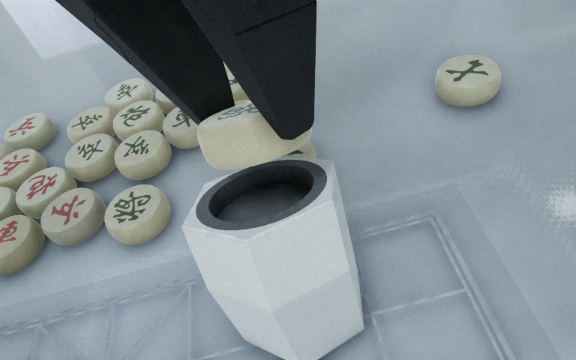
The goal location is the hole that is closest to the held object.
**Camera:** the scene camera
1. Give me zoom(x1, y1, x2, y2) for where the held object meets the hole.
zoom(160, 100, 390, 330)
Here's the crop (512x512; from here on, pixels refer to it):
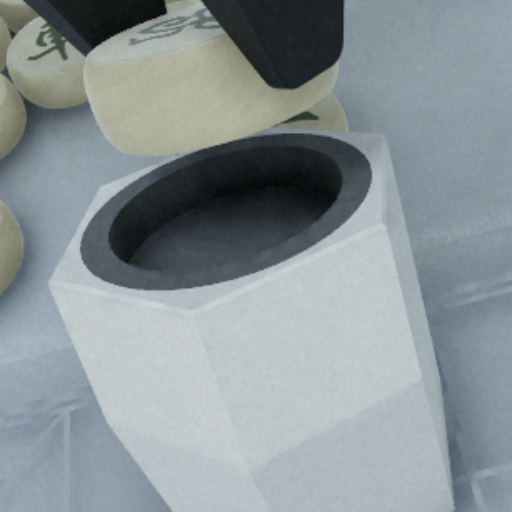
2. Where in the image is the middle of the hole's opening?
[224, 202]
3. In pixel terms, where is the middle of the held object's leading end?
[225, 108]
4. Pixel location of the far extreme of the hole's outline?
[211, 156]
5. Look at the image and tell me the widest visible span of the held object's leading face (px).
239 px
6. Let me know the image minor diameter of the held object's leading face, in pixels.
61 px
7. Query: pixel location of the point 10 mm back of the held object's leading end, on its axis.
[205, 44]
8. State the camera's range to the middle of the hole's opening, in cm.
15.3 cm
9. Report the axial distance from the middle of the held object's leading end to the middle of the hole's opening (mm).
16 mm
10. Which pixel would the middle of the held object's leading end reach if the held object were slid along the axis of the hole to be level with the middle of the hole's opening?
[253, 203]
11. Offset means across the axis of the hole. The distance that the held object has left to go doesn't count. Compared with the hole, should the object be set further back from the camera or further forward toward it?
Further back
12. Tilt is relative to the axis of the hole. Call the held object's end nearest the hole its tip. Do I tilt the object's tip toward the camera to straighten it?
No.
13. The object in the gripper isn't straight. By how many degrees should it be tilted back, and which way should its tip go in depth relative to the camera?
6°, tip away from the camera
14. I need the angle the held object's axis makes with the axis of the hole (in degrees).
6°
